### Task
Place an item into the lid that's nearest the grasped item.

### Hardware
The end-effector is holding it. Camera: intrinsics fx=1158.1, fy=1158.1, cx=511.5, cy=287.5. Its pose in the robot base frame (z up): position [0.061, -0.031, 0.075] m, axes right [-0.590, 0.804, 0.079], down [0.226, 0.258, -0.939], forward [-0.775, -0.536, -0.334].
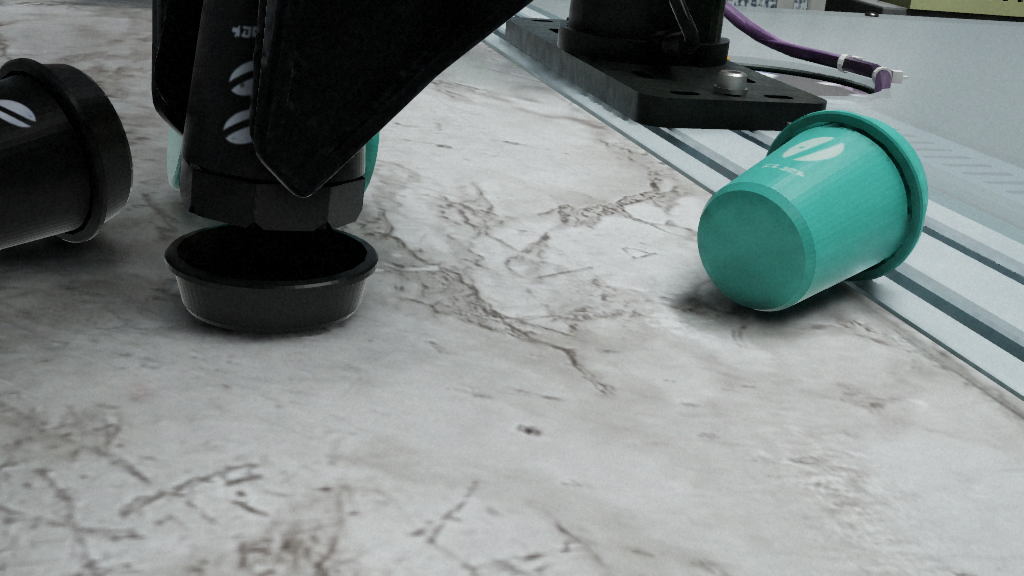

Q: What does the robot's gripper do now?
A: Tilt the item's back end 4° left and 2° closer to the camera, pivoting on its bottom. Then slide it straight in.
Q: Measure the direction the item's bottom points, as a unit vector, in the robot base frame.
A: [0.08, -0.02, -1.00]
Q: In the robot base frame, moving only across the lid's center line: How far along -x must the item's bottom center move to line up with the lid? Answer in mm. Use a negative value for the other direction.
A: 0.4
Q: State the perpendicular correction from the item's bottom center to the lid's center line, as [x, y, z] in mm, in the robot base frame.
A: [-0.4, 0.5, 0.0]
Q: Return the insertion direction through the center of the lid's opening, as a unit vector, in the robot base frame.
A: [0.00, 0.00, -1.00]
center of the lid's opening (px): (273, 250)
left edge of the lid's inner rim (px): (176, 248)
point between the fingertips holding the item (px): (191, 112)
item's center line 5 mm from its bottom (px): (272, 179)
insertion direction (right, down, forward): [-0.08, 0.94, 0.33]
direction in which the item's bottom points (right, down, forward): [-0.14, 0.95, 0.28]
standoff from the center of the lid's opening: 7.6 mm
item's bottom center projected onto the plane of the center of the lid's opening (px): (269, 250)
